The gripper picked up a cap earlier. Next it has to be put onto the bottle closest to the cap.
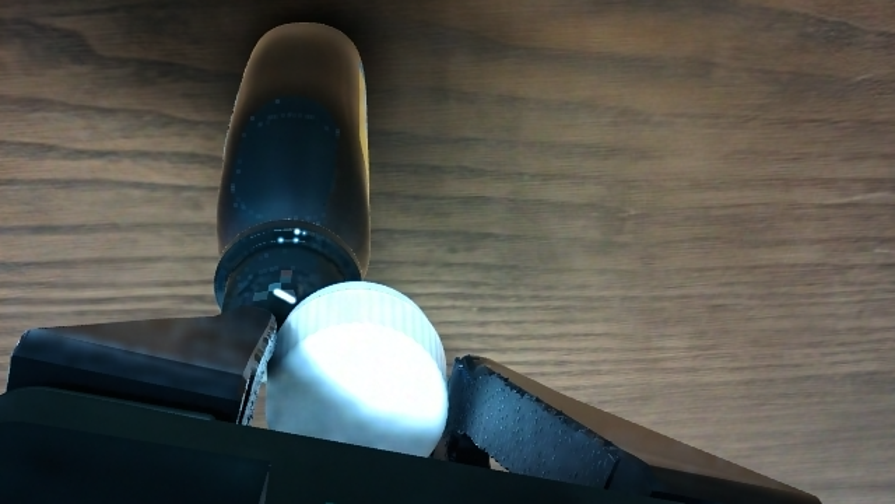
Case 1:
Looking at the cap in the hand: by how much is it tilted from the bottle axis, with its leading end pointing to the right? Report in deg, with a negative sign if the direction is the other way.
+1
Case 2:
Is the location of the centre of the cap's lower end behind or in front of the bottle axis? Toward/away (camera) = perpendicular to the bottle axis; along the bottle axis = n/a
in front
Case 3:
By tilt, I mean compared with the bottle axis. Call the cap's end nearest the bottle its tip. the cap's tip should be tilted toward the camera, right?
yes
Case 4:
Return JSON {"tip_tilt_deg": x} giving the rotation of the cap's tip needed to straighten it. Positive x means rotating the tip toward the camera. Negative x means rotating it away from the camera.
{"tip_tilt_deg": 14}
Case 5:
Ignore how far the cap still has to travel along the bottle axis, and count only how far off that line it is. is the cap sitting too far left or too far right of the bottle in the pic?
too far right
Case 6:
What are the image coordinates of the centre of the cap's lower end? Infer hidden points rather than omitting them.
[357, 356]
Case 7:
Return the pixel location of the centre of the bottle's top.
[283, 336]
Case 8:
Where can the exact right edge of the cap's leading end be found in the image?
[437, 360]
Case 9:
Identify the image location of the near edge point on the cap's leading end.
[362, 280]
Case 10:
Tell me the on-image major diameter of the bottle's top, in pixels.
132
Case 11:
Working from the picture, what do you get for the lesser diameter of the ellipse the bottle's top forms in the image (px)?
102
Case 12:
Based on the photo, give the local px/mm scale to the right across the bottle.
5.5
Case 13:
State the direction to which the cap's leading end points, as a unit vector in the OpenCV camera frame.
[-0.09, -0.32, 0.94]
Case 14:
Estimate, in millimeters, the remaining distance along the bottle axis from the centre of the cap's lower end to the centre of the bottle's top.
7.9 mm
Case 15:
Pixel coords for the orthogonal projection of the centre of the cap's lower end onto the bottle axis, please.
[280, 363]
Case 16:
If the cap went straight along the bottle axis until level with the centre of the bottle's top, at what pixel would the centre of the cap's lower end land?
[357, 329]
